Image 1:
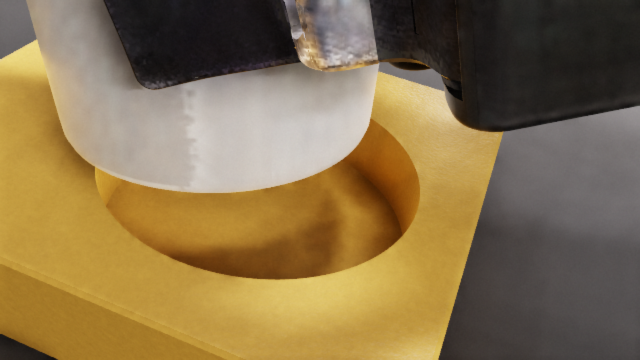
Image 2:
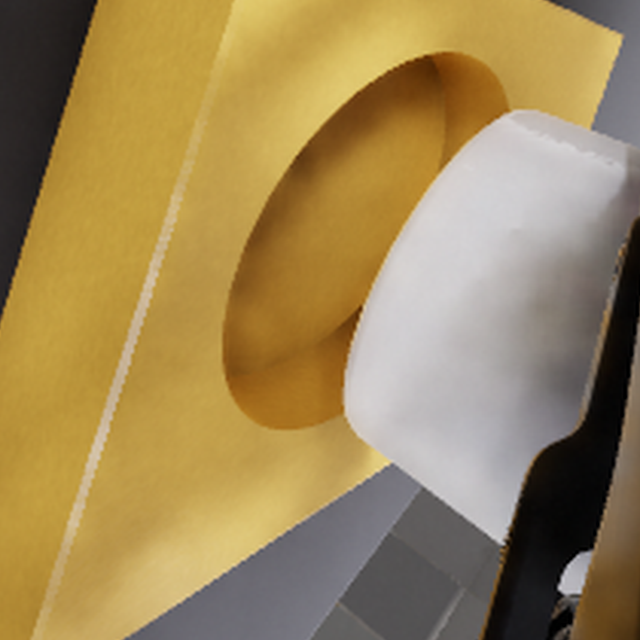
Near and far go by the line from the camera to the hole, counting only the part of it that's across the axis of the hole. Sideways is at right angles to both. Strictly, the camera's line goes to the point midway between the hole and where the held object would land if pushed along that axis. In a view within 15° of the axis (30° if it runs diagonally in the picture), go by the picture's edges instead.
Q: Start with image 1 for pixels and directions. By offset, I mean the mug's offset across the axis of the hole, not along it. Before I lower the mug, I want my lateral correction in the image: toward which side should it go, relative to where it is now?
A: The right.
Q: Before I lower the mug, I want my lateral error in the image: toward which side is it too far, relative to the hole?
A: The left.
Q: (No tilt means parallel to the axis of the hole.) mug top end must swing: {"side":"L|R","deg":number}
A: {"side":"R","deg":5}
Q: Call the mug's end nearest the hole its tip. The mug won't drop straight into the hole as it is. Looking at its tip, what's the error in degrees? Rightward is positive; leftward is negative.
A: +5°
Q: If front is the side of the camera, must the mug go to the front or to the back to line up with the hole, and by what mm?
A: To the front, 9.6 mm.
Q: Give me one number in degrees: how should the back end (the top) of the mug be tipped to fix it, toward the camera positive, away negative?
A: +5°
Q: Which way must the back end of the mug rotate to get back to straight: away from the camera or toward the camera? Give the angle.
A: Toward the camera, 5°
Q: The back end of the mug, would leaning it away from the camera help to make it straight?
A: No
